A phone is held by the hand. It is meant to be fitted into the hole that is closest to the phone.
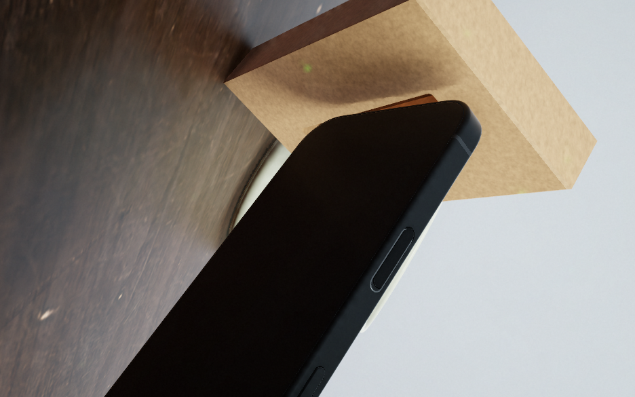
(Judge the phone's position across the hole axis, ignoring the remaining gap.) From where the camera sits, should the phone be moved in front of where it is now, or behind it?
behind
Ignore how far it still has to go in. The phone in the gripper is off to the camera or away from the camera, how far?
To the camera, 27.5 mm.
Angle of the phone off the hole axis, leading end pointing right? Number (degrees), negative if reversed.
0
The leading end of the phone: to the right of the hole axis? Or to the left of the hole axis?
right
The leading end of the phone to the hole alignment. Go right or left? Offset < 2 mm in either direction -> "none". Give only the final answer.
left
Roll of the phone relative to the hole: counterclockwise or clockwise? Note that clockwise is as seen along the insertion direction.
clockwise
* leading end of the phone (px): (397, 116)
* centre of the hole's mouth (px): (366, 122)
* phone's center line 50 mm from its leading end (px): (307, 243)
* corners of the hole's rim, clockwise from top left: (300, 129), (430, 92), (449, 114), (316, 146)
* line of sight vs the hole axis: 59°
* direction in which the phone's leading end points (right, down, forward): [0.54, -0.73, 0.42]
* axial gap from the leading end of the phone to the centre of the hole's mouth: 8.4 mm
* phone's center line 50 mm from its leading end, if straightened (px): (307, 243)
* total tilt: 0°
